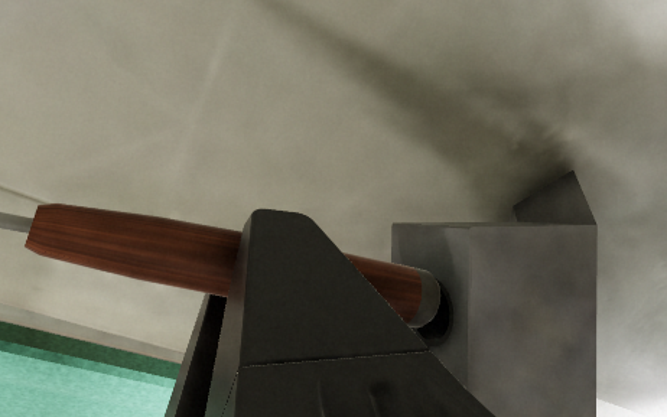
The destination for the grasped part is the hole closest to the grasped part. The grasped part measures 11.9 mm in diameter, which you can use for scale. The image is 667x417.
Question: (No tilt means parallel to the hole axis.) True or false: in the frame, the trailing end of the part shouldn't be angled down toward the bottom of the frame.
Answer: False
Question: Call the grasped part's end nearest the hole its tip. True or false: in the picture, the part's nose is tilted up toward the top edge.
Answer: False
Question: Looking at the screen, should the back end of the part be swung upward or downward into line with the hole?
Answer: downward
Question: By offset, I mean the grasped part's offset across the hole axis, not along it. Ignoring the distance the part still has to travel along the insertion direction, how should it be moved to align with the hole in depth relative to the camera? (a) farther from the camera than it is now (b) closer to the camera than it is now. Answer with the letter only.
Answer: a
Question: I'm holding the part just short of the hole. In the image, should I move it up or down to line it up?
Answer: down
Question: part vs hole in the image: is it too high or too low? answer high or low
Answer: high
